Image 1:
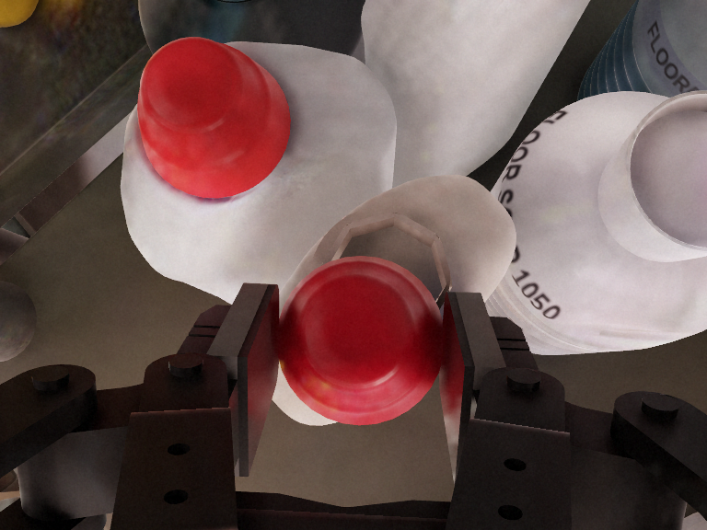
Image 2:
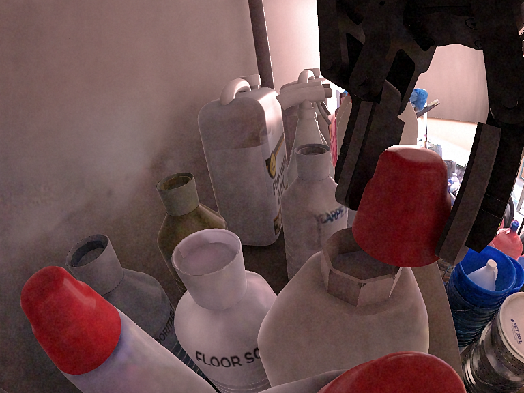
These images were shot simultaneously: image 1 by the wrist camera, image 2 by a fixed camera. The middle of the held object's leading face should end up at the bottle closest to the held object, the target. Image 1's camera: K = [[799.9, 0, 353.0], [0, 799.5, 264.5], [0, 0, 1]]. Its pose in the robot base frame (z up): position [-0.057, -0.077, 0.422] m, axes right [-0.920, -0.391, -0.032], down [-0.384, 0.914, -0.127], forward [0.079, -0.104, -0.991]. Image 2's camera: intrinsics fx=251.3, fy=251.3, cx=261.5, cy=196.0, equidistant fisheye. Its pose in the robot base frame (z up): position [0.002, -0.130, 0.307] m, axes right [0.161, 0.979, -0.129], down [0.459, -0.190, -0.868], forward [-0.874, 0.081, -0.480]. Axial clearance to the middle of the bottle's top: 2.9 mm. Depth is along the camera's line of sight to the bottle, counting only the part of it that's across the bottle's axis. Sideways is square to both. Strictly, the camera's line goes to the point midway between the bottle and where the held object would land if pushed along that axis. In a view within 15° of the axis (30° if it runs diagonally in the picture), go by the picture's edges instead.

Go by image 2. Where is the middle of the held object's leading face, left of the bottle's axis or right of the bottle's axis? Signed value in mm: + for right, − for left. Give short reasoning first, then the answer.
Leading end at (400, 232), bottle at (364, 250)
Gap along the axis ≈ 2.9 mm
Pushed straight on, it lands at (399, 239)
Its miss has a component of 32.1 px right
Scale that way ≈ 2.86 px/mm
Offset = 32.1 / 2.86 = 11.2 mm
So: 11.2
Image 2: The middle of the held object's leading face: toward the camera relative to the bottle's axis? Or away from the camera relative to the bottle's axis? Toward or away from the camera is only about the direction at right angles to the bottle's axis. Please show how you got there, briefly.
Leading end at (400, 232), bottle at (364, 250)
Gap along the axis ≈ 2.9 mm
Pushed straight on, it lands at (399, 239)
Its miss has a component of 17.9 px away from the camera
Scale that way ≈ 1.9 px/mm
Offset = 17.9 / 1.9 = 9.4 mm
So: Away
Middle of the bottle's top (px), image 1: (386, 276)
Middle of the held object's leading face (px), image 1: (360, 339)
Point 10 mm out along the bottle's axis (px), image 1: (386, 270)
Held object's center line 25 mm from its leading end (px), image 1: (356, 333)
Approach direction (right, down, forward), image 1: [0.03, 0.13, 0.99]
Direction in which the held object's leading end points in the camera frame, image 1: [0.04, 0.14, 0.99]
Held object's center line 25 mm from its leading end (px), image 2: (412, 164)
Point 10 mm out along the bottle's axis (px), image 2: (367, 226)
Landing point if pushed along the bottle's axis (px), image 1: (360, 339)
